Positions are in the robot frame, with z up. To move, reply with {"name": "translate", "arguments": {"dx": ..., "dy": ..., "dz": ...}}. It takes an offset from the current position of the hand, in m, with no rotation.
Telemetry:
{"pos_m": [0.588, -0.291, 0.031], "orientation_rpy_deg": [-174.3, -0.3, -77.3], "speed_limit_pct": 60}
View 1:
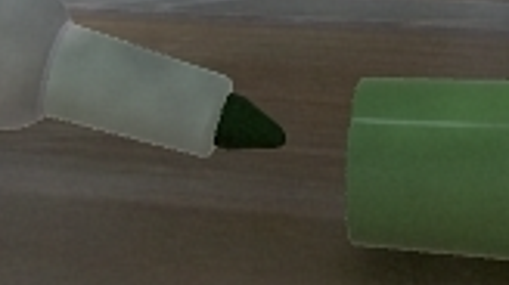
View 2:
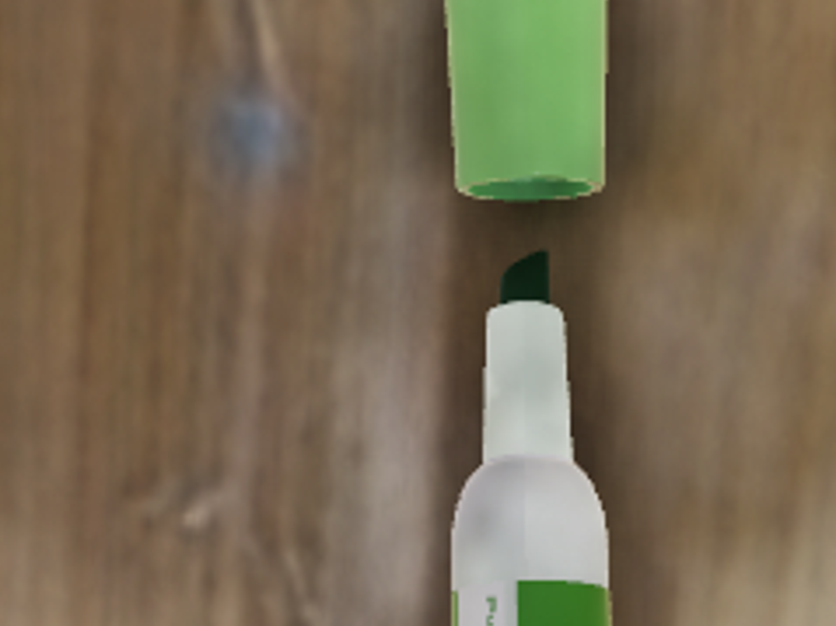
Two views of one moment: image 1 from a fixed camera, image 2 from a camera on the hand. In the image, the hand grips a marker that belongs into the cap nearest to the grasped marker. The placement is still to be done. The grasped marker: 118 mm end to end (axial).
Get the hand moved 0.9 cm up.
{"name": "translate", "arguments": {"dx": 0.000, "dy": 0.000, "dz": 0.009}}
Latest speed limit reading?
60%
